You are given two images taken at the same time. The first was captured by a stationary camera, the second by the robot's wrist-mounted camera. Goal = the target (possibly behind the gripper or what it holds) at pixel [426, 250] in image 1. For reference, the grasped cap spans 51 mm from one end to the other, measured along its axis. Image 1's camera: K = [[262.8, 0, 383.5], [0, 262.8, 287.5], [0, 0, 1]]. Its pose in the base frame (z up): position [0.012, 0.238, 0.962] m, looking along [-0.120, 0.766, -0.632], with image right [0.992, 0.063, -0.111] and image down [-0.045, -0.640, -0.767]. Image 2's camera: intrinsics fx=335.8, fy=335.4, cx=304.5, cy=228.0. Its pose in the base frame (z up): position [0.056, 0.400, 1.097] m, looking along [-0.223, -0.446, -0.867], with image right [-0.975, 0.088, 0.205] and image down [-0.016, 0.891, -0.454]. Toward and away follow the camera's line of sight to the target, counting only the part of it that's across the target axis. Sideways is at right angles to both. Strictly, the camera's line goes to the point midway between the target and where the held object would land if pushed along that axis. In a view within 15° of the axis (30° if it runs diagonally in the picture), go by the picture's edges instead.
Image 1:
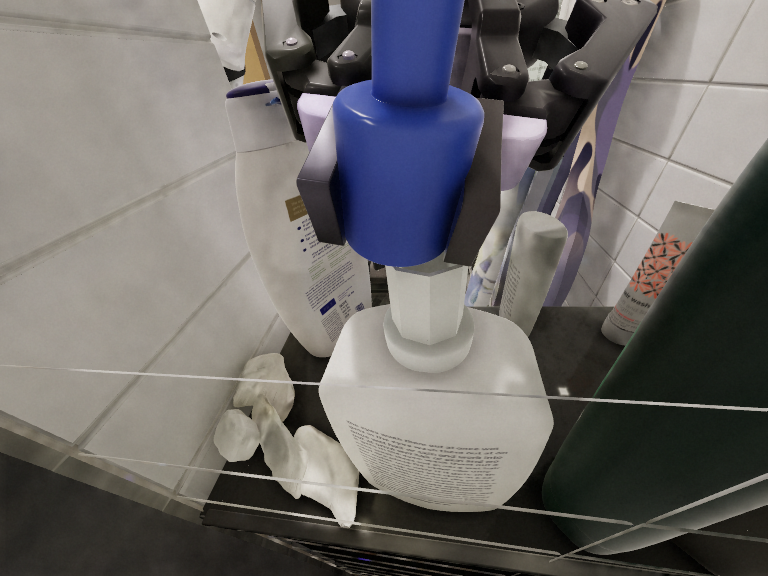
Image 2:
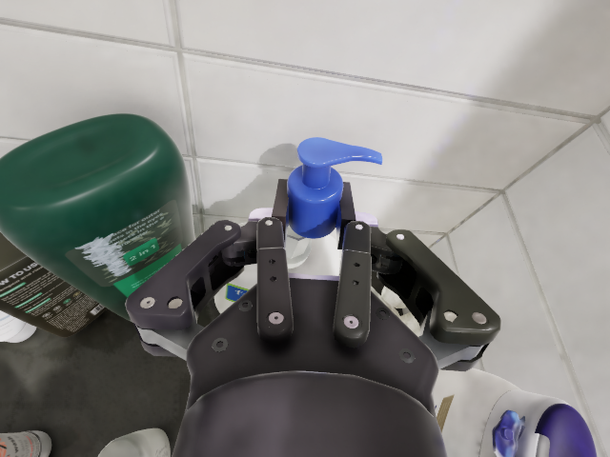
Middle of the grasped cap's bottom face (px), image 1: (397, 228)
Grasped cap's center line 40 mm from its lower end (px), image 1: (414, 34)
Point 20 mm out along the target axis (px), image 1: (425, 181)
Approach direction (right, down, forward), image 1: [0.11, 0.77, 0.63]
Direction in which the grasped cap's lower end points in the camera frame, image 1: [-0.03, 0.63, 0.78]
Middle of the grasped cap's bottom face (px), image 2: (312, 218)
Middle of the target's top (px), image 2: (297, 222)
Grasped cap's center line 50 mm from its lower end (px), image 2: (317, 151)
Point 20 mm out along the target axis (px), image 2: (303, 205)
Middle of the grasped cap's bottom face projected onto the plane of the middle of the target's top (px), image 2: (309, 223)
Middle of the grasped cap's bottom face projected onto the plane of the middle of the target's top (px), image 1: (399, 250)
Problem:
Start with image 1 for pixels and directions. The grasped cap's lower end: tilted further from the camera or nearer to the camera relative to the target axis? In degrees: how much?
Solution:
Further, 11°
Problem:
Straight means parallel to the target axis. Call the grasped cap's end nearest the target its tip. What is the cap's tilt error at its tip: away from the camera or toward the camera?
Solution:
The tip is off by 11° away from the camera.
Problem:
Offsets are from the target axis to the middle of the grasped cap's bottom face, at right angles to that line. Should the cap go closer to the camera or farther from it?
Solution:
Closer
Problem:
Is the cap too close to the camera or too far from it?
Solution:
Too far
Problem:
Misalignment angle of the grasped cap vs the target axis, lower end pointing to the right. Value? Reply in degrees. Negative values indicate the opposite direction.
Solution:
-9
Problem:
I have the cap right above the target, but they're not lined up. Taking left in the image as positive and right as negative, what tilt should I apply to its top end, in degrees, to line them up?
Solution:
9°
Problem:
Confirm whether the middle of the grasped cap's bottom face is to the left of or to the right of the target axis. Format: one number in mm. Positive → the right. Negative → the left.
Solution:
-8.0
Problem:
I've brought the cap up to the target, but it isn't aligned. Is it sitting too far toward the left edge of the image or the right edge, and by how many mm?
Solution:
The left edge, 8.0 mm
